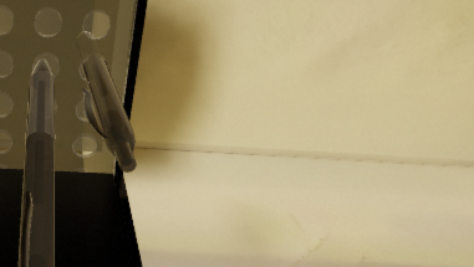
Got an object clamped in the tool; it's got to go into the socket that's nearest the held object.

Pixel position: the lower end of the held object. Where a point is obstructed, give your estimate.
[42, 60]
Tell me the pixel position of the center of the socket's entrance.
[46, 67]
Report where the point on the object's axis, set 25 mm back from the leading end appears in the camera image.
[41, 94]
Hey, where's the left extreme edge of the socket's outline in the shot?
[33, 67]
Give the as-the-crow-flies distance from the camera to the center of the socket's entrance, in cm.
23.9 cm
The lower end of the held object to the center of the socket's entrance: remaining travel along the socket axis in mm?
3 mm
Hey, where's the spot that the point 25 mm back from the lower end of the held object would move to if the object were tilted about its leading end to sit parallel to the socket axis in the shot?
[40, 83]
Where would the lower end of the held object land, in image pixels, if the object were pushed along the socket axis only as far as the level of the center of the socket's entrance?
[42, 58]
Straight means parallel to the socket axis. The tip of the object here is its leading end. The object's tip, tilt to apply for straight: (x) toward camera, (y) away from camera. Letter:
y
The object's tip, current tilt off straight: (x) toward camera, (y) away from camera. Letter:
x
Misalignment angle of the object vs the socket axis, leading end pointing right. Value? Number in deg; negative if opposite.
-1.3
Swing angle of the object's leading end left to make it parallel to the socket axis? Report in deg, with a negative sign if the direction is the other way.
-1.3
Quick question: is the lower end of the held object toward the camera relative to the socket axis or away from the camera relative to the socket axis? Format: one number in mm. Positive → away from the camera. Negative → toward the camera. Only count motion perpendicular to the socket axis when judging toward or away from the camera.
-4
